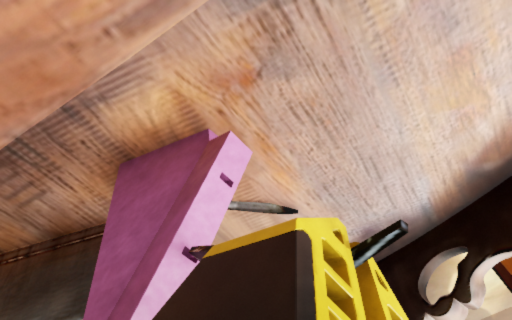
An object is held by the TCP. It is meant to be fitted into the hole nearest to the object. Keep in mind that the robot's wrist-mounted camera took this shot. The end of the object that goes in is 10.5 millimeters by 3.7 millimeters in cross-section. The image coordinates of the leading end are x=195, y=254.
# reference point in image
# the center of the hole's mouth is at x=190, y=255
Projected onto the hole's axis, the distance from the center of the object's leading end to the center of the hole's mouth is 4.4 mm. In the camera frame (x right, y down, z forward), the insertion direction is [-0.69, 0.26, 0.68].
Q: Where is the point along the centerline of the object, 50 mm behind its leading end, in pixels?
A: x=239, y=258

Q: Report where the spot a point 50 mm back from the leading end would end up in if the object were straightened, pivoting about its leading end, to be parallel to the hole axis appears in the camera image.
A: x=257, y=245

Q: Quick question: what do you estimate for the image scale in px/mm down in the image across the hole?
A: 1.8

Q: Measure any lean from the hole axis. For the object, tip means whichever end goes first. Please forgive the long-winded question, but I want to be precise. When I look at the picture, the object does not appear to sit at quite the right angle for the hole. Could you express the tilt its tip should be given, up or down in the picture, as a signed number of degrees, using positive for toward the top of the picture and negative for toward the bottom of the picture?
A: -5°

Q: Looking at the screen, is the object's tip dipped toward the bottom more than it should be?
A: No

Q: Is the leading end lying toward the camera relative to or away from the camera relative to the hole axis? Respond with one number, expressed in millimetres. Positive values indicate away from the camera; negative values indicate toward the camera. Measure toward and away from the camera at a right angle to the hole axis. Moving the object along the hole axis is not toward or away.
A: 0.6

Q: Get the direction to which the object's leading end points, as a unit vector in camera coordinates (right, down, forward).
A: [-0.53, 0.18, 0.83]

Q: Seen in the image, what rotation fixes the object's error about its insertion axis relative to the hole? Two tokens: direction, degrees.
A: anticlockwise 6

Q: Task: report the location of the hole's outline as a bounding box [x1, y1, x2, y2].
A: [181, 245, 199, 264]

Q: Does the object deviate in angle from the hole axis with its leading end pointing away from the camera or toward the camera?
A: away

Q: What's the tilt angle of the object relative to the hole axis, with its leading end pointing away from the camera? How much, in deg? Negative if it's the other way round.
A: 12

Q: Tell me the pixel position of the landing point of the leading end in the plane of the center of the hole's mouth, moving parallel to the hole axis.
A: x=191, y=254
